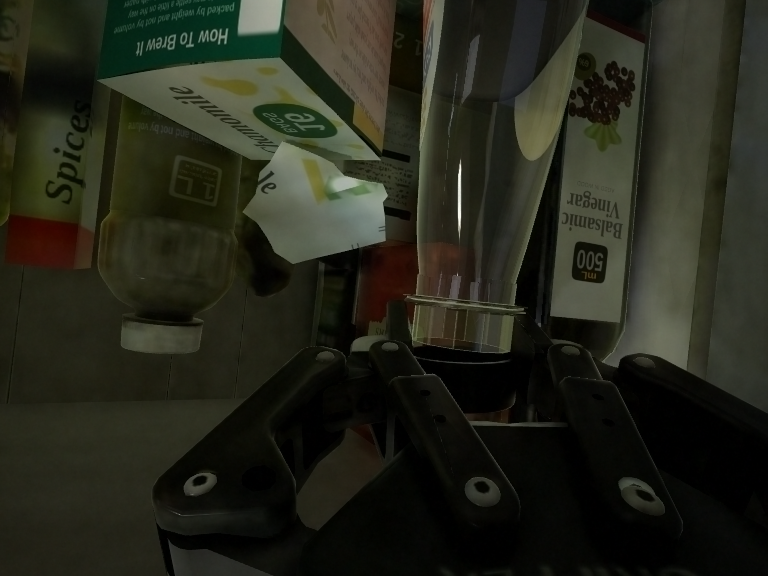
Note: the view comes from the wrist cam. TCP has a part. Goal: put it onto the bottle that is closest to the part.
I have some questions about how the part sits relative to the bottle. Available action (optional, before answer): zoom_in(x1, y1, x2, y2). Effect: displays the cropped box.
zoom_in(360, 270, 560, 470)
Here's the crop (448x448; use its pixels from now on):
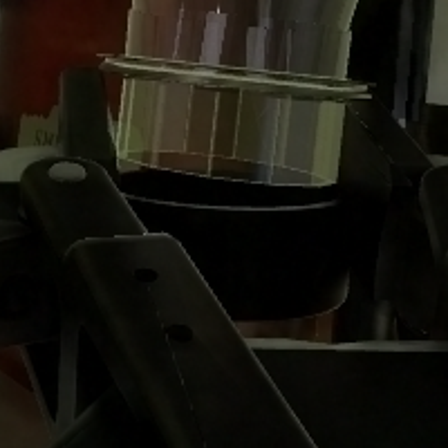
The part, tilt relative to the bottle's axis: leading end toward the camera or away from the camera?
Toward
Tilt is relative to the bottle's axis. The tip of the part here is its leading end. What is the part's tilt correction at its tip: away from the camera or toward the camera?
The tip needs 2° away from the camera.
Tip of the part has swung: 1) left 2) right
1
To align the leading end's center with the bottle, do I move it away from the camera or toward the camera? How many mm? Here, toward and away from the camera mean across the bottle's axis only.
Hard to tell from this view: somewhere between 4.0 mm toward and 11.0 mm away. A closer look or another angle would help.
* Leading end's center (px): [220, 185]
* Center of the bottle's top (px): [221, 166]
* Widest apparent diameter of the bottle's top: 220 px
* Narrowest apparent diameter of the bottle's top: 22 px
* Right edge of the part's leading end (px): [354, 193]
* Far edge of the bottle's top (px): [223, 156]
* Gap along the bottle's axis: 3.0 mm
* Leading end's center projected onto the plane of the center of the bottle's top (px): [223, 167]
